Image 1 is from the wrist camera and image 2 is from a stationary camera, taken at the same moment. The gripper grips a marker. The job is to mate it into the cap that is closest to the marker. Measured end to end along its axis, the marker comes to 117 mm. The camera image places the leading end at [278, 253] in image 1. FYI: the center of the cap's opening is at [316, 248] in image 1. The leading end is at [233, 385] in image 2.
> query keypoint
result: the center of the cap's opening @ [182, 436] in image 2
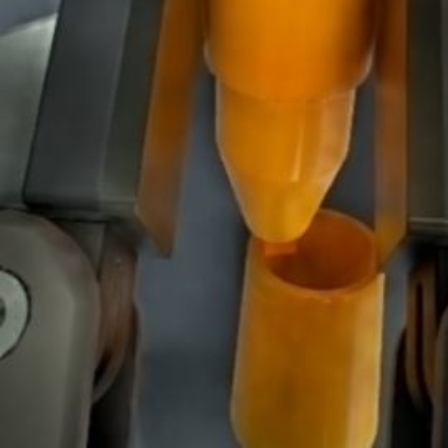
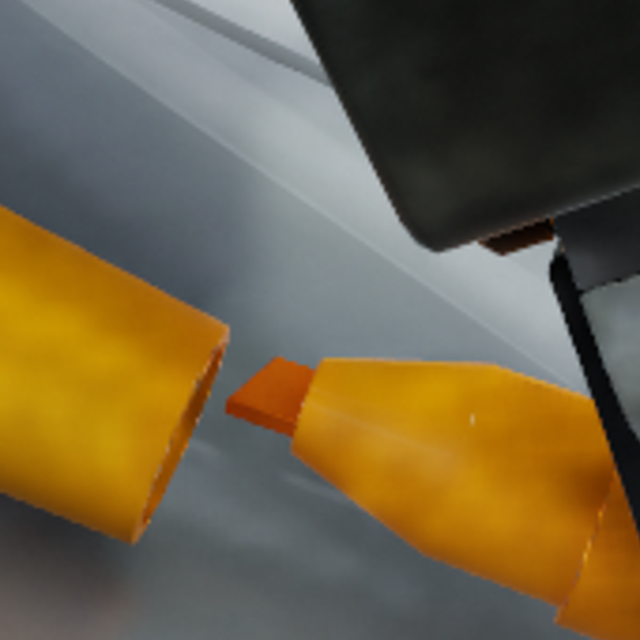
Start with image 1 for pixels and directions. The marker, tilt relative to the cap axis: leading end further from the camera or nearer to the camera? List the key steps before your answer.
Leading end at [278, 253]
20 mm back along its center line: [288, 104]
If it were straight, that would be at [288, 95]
The difference has a component of 8.6 px nearer to the camera
At about 4.76 px/mm, that's 8.6 / 4.76 = 1.8 mm
Its tail end leans asin(1.8 / 20) = 5° that way, so its leading end points further from the camera
=> further

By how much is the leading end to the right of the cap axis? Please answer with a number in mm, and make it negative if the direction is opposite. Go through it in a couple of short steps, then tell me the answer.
Leading end at [278, 253], cap at [316, 248]
Gap along the axis ≈ 1.6 mm
Pushed straight in, it lands at [278, 265]
Its miss has a component of 36.9 px to the left
Scale that way ≈ 8.71 px/mm
Offset = 36.9 / 8.71 = 4.2 mm
=> -4.2

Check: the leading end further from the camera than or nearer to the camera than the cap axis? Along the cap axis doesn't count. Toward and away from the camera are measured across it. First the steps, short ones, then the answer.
Image 1: leading end at [278, 253], cap at [316, 248]
Image 2: leading end at [233, 385], cap at [182, 436]
Let g be the gap along the axis, d the offset away from image 1's camera, and s the offset to the right in image 1
s ≈ -4.2 mm
In image 1 it looks -1.0 mm out along the axis: 0.79 g + 0.62 d + 0.02 s = -1.0
In image 2 it looks -4.6 mm across the axis (down is positive): 0.95 d + 0.31 s = -4.6
Solving: g = 1.6 mm, d = -3.5 mm
=> nearer
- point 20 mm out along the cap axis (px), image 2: [454, 561]
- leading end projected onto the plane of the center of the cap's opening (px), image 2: [212, 376]

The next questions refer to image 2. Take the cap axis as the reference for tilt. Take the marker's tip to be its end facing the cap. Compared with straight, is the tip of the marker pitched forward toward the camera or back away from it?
The tip is pitched back away from the camera.

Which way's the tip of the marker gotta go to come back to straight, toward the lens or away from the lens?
Toward

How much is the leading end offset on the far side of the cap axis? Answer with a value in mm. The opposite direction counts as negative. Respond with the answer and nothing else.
3.0

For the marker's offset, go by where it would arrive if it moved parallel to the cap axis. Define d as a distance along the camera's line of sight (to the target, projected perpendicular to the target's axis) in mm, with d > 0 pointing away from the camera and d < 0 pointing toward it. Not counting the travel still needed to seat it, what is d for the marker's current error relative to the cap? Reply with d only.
3.0
